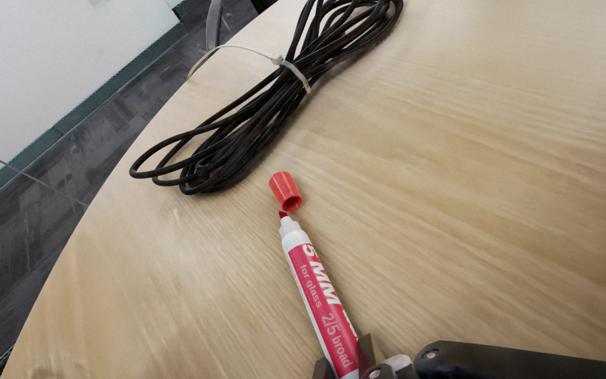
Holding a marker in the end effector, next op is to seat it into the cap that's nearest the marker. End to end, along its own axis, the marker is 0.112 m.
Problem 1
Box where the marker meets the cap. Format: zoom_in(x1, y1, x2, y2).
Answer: zoom_in(240, 170, 340, 270)
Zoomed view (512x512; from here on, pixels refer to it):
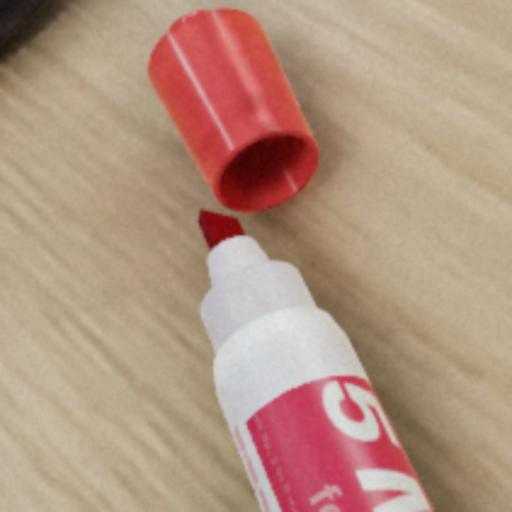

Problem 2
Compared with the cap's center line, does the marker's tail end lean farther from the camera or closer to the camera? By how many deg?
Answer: 4° farther

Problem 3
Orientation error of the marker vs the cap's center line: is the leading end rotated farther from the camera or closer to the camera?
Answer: Closer

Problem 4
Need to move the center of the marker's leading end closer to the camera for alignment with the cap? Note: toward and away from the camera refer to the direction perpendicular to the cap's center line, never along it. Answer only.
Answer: No

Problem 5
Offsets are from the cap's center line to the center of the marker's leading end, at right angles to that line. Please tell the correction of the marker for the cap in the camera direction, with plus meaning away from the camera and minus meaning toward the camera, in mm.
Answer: +5.9 mm
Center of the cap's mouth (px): (266,173)
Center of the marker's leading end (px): (208,213)
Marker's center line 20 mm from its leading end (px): (265,343)
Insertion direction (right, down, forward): [-0.38, -0.66, 0.65]
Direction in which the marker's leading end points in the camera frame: [-0.38, -0.71, 0.59]

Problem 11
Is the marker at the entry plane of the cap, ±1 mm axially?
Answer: No
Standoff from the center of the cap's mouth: 6.4 mm
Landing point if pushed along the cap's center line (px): (191,177)
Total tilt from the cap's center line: 4°
